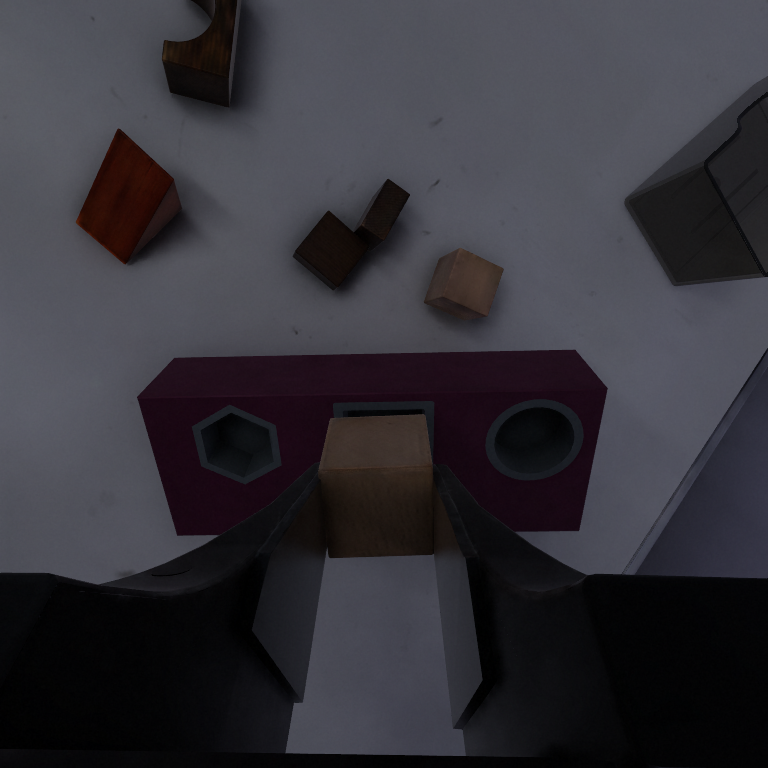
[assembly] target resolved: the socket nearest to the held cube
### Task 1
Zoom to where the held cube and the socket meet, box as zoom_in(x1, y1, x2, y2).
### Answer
zoom_in(210, 260, 510, 560)
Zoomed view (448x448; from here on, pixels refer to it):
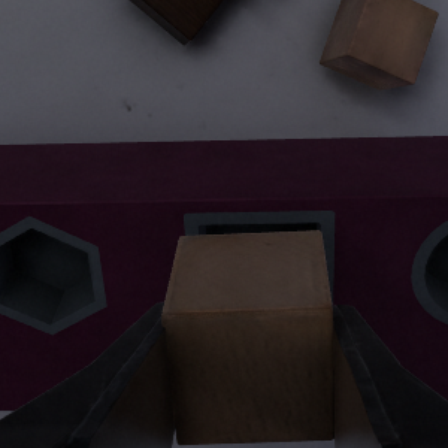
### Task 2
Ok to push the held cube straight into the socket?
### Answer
Not yet. Swing the held cube's rear end 3 degrees away from the camera, pivoting on its leading end. Shift the held cube 1.6 mm right and 15.3 mm away from the camera. Then slide it straight in.
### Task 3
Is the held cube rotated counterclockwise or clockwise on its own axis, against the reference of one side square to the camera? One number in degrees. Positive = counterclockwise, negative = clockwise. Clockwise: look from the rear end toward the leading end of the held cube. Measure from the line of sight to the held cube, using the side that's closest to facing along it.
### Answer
+5
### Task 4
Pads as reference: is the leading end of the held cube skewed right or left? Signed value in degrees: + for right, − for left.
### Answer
-1
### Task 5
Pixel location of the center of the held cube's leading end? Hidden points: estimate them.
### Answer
[253, 292]
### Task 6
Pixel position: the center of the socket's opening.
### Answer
[261, 274]
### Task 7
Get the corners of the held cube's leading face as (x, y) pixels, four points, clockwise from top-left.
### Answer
[178, 234], [321, 228], [323, 345], [191, 350]
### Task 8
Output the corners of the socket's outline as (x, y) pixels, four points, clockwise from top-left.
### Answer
[198, 224], [320, 222], [319, 321], [205, 322]
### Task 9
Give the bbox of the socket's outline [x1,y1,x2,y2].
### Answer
[198, 222, 320, 322]
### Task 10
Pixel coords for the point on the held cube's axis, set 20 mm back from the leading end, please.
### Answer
[252, 347]
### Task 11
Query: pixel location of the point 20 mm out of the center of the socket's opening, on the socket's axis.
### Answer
[260, 321]
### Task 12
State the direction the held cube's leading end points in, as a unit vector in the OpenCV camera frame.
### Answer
[0.01, -0.41, 0.91]
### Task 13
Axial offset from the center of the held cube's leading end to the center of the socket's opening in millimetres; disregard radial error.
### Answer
29.6 mm
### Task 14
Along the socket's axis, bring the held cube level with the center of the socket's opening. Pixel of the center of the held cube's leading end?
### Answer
[256, 224]
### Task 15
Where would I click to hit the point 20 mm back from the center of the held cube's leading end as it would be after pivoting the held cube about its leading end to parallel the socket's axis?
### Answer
[251, 351]
